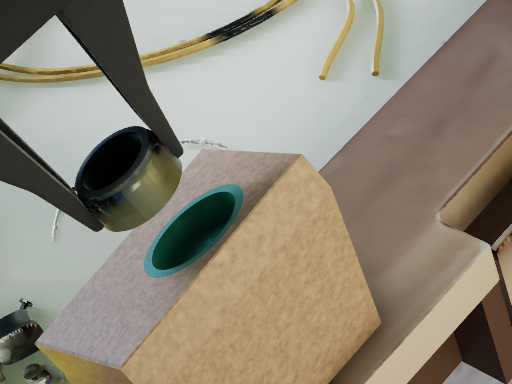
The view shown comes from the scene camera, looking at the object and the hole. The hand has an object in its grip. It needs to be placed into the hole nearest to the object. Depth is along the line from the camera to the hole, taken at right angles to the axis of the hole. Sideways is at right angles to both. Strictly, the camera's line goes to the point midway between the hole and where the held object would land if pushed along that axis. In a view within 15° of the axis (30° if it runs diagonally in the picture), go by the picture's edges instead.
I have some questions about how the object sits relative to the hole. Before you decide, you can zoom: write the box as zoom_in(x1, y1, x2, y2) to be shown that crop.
zoom_in(40, 50, 290, 300)
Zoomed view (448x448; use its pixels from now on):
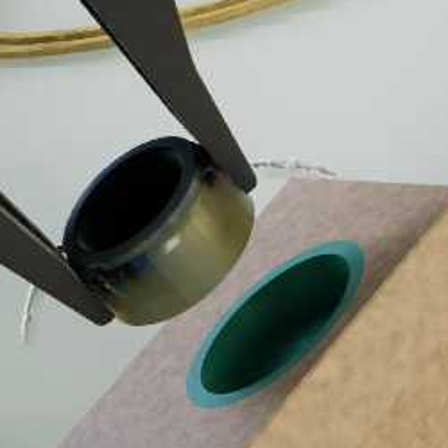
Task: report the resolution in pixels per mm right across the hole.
5.2
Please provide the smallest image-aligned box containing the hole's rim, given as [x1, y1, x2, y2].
[200, 253, 349, 394]
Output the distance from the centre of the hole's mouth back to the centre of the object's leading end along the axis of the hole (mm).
19.5 mm
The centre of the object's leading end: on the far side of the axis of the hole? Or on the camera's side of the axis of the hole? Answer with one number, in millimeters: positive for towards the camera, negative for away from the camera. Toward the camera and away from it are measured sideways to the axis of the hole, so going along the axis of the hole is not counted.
-8.3
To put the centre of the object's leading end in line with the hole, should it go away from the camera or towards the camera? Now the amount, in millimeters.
Towards, 8.3 mm
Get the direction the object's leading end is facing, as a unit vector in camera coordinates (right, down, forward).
[0.56, 0.63, 0.54]
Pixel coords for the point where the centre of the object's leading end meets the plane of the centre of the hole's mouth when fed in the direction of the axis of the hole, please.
(247, 325)
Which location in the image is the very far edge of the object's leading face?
(154, 224)
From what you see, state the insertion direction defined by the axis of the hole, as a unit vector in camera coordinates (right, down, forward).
[0.61, 0.69, 0.39]
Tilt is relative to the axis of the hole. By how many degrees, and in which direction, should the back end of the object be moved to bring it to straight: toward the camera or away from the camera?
9°, away from the camera
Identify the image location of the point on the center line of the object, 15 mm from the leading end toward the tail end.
(137, 208)
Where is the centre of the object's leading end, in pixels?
(184, 257)
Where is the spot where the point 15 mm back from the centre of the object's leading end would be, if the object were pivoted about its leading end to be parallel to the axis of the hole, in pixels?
(134, 203)
